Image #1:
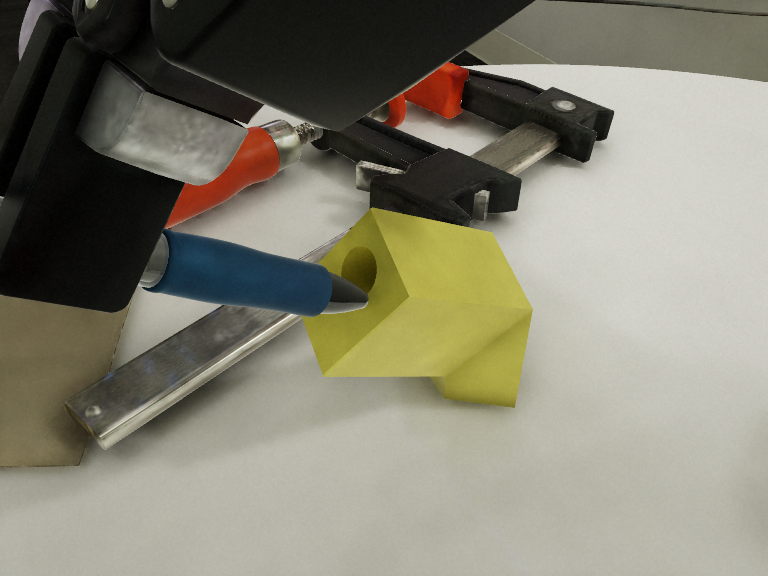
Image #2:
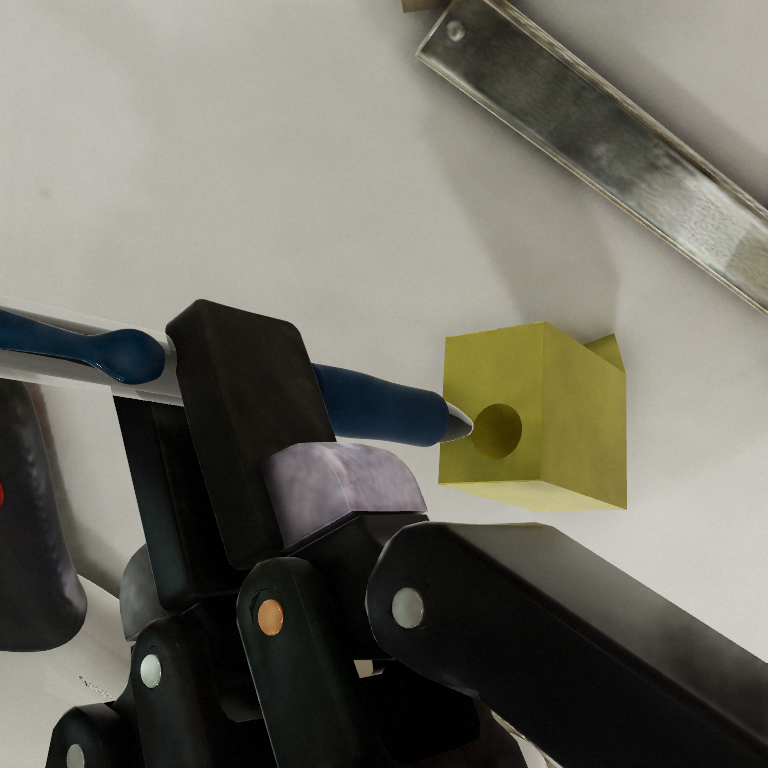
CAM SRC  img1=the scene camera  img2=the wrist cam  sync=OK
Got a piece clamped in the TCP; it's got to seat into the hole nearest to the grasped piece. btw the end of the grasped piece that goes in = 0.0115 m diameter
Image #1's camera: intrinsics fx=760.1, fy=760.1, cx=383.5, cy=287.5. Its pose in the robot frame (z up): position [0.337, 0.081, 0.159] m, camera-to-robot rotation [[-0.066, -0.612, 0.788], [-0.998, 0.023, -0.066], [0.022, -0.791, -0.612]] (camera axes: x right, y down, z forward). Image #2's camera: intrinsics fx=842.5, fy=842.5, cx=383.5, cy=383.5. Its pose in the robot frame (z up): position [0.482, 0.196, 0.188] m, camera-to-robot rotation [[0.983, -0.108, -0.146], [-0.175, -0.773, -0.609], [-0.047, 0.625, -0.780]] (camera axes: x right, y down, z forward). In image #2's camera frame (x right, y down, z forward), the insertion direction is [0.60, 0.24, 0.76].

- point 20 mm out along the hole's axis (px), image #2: (444, 410)

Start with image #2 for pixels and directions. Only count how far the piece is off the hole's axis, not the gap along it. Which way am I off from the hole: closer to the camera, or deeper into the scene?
Deeper into the scene.
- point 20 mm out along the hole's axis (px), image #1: (289, 263)
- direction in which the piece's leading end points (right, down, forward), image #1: [0.65, 0.15, 0.74]
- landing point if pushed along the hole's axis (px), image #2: (468, 427)
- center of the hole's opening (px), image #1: (358, 272)
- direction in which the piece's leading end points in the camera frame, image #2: [0.59, 0.14, 0.79]
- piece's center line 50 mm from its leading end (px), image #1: (174, 262)

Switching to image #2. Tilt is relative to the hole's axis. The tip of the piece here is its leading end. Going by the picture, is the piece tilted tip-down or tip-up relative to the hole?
tip-up

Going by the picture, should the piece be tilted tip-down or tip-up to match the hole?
tip-down

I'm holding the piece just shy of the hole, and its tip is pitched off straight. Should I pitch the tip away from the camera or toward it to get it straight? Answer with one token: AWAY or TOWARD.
TOWARD
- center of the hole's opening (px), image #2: (496, 431)
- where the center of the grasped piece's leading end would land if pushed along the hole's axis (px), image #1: (365, 300)
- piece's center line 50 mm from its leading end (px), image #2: (313, 396)
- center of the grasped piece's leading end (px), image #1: (362, 300)
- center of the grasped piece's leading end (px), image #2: (465, 426)

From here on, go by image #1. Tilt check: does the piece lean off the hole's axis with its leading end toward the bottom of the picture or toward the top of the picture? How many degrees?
down, 4°

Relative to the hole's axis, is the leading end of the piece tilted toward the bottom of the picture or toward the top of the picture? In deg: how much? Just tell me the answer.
down, 4°
